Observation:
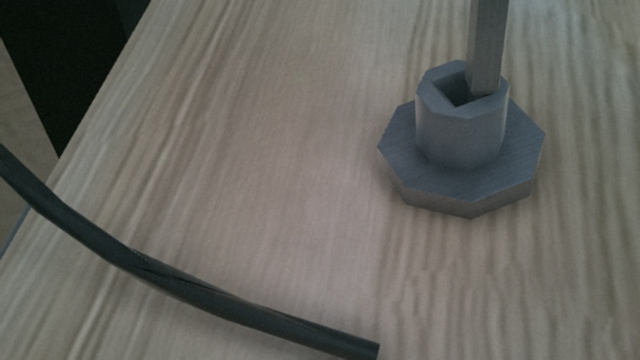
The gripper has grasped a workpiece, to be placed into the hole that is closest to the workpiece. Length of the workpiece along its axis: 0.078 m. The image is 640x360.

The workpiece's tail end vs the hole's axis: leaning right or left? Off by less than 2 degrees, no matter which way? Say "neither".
neither
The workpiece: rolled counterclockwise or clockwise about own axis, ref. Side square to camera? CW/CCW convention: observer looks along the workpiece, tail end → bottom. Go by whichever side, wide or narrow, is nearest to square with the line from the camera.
counterclockwise
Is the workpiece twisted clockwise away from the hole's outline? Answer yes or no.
Yes
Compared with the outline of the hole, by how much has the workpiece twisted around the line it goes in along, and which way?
Clockwise, 17°.
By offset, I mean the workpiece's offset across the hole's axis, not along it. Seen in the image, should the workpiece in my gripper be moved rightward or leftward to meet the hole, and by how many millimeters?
Leftward, 5 mm
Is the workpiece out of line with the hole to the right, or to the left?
right
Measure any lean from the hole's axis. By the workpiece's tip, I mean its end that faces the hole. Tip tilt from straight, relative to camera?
7° toward the camera.
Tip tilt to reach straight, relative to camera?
7° away from the camera.
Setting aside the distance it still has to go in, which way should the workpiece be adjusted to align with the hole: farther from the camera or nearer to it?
Farther
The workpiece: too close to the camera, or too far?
Too close
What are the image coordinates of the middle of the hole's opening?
[462, 87]
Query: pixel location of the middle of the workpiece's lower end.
[481, 89]
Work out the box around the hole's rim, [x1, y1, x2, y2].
[432, 68, 493, 107]
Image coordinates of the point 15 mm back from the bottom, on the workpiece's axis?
[485, 39]
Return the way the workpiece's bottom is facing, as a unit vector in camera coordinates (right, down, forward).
[0.07, 0.76, 0.64]
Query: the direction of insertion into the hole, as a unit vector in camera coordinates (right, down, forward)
[0.12, 0.68, 0.73]
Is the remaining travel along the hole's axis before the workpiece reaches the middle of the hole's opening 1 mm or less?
yes
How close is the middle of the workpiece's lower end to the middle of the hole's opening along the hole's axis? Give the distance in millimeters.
1 mm
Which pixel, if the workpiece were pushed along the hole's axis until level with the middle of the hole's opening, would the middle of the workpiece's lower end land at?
[480, 91]
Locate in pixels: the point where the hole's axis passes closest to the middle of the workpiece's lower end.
[462, 84]
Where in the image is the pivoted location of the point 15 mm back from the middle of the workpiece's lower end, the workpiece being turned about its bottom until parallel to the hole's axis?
[484, 43]
